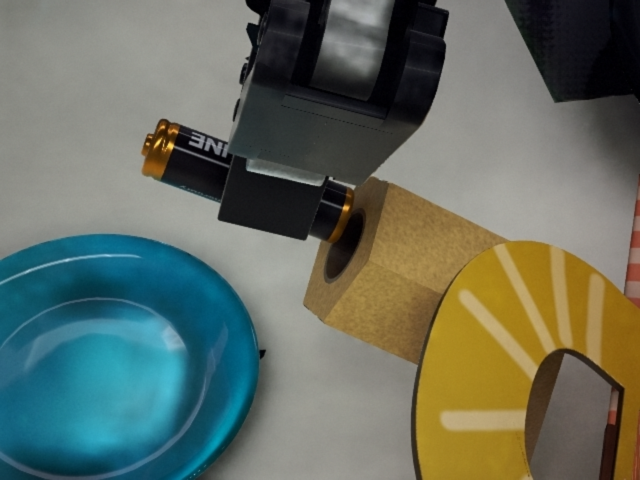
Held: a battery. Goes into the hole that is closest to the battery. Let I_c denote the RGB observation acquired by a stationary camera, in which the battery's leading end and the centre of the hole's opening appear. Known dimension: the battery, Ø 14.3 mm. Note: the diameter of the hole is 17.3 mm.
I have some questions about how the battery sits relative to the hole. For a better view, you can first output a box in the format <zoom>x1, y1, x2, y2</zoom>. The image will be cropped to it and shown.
<zoom>140, 70, 410, 340</zoom>
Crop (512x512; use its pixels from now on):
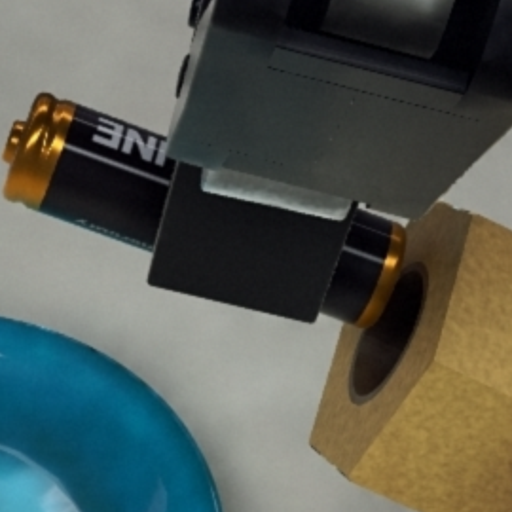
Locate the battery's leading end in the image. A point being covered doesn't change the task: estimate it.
(387, 278)
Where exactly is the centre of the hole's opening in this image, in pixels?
(387, 333)
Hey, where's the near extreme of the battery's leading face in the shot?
(397, 283)
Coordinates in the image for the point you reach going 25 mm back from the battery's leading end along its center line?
(201, 210)
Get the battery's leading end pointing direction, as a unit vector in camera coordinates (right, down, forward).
[0.92, 0.33, 0.18]
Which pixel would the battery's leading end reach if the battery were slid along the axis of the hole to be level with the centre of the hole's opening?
(399, 284)
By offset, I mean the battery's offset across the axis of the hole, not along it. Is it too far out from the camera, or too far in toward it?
Too far out from the camera, 4 mm.
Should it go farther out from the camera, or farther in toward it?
Farther in toward the camera, 4 mm.
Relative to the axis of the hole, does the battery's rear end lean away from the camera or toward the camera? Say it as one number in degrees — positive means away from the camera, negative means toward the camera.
6.2
